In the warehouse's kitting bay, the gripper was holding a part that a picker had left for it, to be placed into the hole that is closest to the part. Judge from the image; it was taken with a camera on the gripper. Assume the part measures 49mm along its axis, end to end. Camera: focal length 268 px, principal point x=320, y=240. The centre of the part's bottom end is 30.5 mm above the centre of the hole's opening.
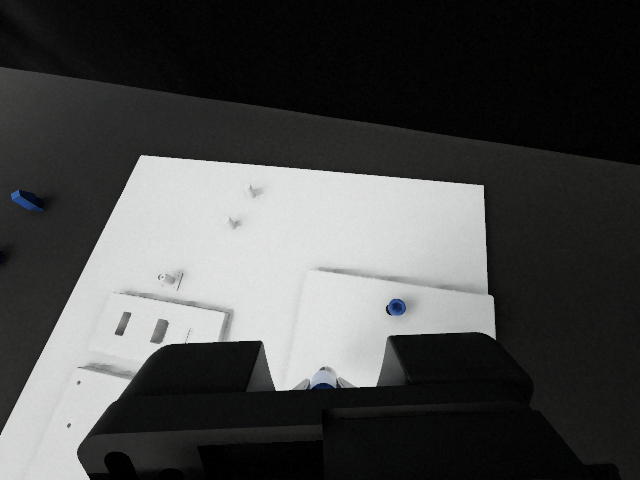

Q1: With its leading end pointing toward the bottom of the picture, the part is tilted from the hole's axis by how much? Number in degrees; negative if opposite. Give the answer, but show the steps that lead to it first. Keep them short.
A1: Leading end at x=323, y=383
10 mm back along its center line: x=323, y=386
If it were straight, that would be at x=321, y=385
The difference has a component of 0.8 px toward the bottom of the picture
At about 1.85 px/mm, that's 0.8 / 1.85 = 0.4 mm
Its tail end leans asin(0.4 / 10) = 2° that way, so its leading end points toward the top of the picture
Final answer: -2

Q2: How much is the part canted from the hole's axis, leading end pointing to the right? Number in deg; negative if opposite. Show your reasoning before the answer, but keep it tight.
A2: Leading end at x=323, y=383
10 mm back along its center line: x=323, y=386
If it were straight, that would be at x=321, y=385
The difference has a component of 1.6 px to the right
At about 1.63 px/mm, that's 1.6 / 1.63 = 1.0 mm
Its tail end leans asin(1.0 / 10) = 6° that way, so its leading end points to the left
Final answer: -6

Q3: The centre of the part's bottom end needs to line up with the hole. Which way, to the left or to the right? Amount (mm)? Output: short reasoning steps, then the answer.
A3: Leading end at x=323, y=383, hole at x=326, y=378
Gap along the axis ≈ 30.5 mm
Pushed straight in, it lands at x=327, y=378
Its miss has a component of 0.6 px to the right
Scale that way ≈ 1.33 px/mm
Offset = 0.6 / 1.33 = 0.5 mm
Final answer: Left, 0.5 mm

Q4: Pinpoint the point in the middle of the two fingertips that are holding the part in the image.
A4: x=322, y=385

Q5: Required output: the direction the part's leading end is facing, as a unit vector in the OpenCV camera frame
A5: [0.01, 0.33, 0.94]

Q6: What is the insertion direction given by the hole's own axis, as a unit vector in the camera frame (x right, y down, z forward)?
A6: [0.10, 0.37, 0.92]

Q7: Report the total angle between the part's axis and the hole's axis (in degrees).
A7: 6 deg
